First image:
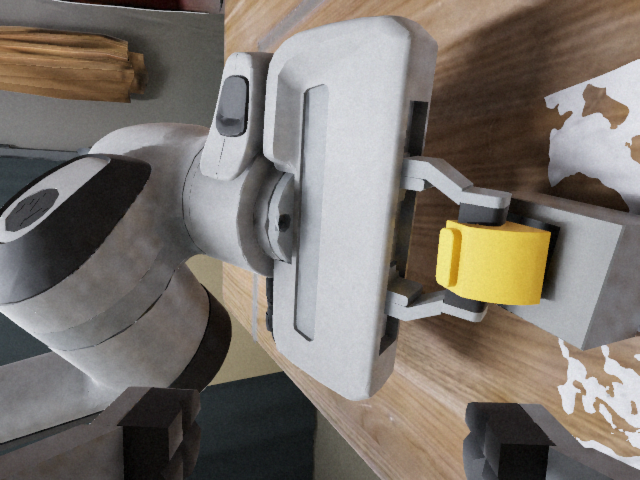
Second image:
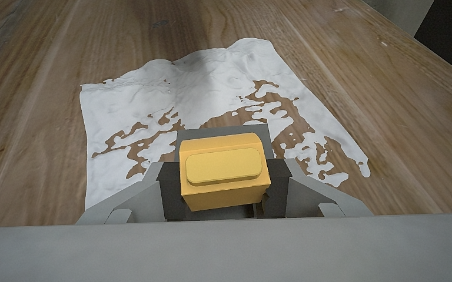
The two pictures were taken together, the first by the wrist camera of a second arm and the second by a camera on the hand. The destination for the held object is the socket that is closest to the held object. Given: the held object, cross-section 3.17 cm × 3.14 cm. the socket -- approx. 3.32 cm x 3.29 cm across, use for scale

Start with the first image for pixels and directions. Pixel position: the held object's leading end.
[518, 258]
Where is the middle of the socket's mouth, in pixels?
[517, 251]
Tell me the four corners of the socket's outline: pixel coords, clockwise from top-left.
[496, 208], [560, 227], [539, 298], [481, 271]
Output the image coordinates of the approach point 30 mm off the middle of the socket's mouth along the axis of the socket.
[471, 254]
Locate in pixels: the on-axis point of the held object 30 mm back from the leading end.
[461, 262]
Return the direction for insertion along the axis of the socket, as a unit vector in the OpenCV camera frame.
[0.89, -0.03, 0.46]
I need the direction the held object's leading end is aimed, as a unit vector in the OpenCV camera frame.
[0.96, -0.03, 0.27]
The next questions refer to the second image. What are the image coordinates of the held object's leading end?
[221, 174]
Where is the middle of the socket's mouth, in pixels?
[218, 186]
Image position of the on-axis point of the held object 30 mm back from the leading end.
[221, 147]
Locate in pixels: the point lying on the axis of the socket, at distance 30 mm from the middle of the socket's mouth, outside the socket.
[211, 150]
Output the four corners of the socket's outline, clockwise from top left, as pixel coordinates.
[187, 160], [249, 156], [257, 217], [182, 222]
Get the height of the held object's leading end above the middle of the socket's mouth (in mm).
4 mm
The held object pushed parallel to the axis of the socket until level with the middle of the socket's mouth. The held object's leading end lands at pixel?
[222, 178]
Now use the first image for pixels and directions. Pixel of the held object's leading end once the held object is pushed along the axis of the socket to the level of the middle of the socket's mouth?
[523, 258]
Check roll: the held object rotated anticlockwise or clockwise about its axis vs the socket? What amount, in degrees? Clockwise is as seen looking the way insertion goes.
anticlockwise, 5 degrees
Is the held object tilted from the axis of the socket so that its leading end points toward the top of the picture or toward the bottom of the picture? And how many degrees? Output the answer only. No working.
down, 1 degree
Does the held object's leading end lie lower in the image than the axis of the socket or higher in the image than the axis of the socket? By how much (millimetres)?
lower, 3 mm
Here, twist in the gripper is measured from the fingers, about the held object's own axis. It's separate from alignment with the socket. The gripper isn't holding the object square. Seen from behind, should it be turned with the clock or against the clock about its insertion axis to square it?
It should be turned with the clock.
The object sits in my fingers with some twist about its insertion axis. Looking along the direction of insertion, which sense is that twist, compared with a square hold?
Counterclockwise
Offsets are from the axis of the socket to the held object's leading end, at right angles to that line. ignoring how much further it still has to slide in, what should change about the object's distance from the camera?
make it farther
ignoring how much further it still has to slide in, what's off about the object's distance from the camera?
it's too close
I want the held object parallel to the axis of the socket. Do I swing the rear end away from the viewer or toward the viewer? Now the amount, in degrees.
toward, 12 degrees
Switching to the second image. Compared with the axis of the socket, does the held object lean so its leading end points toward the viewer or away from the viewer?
away
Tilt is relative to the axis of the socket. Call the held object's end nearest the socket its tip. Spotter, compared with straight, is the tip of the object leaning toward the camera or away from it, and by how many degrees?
Away from the camera, 12°
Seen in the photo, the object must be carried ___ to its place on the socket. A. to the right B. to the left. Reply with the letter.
B
